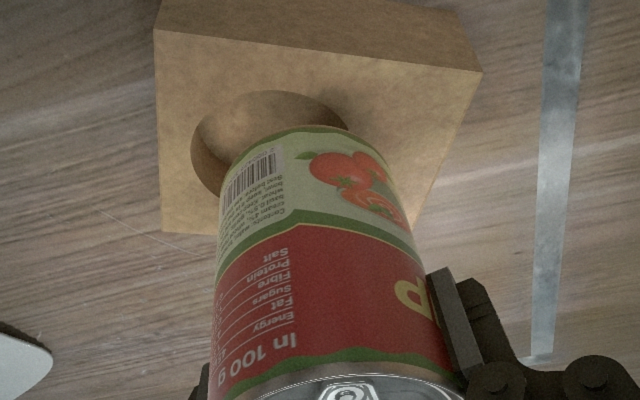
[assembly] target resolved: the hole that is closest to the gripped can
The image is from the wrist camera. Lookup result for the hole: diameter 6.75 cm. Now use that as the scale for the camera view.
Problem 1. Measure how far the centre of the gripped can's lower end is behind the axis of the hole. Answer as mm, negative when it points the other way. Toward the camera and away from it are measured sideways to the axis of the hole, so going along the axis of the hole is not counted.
-1.0

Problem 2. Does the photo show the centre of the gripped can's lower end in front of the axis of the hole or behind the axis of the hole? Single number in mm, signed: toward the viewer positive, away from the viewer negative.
+1.0

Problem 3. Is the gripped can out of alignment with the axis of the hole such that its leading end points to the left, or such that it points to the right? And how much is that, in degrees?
left, 3°

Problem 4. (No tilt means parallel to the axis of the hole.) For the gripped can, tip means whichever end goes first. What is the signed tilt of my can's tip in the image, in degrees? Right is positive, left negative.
-3°

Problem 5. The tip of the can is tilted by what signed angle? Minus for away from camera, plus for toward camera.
-7°

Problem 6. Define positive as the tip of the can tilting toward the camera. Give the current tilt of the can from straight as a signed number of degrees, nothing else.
-7

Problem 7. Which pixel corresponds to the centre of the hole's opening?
(273, 158)

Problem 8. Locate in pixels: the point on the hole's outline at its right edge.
(354, 157)

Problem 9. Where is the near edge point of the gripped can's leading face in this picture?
(307, 122)

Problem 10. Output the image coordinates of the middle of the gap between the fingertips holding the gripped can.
(334, 335)

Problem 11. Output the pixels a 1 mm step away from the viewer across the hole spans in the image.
1.8

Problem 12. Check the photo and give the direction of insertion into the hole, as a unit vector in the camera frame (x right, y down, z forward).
[-0.05, -0.72, 0.69]

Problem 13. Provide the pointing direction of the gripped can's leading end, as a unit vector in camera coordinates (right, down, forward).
[-0.10, -0.63, 0.77]

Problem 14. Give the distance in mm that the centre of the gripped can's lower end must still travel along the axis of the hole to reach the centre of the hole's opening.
22.1 mm

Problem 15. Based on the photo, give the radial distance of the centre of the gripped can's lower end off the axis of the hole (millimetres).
13.3 mm
